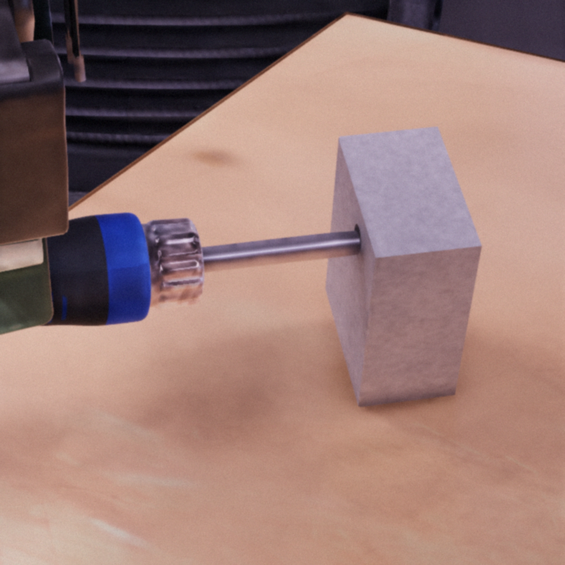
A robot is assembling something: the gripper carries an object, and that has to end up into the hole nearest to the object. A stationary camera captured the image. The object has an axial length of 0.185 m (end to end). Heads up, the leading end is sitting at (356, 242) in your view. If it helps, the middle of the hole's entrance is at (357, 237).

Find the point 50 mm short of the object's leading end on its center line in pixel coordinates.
(203, 258)

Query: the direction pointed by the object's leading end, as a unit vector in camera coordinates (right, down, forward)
[0.96, -0.10, 0.26]

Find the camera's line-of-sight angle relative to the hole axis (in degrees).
78 degrees

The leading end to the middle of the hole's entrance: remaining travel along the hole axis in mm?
1 mm

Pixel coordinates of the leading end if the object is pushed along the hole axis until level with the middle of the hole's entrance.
(358, 242)

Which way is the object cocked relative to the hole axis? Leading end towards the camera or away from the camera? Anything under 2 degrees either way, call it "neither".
Away

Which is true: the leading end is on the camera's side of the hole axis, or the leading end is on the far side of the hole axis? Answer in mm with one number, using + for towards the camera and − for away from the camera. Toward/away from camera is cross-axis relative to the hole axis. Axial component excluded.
1

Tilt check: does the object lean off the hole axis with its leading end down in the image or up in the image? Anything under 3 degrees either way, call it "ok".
ok

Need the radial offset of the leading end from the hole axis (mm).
2 mm
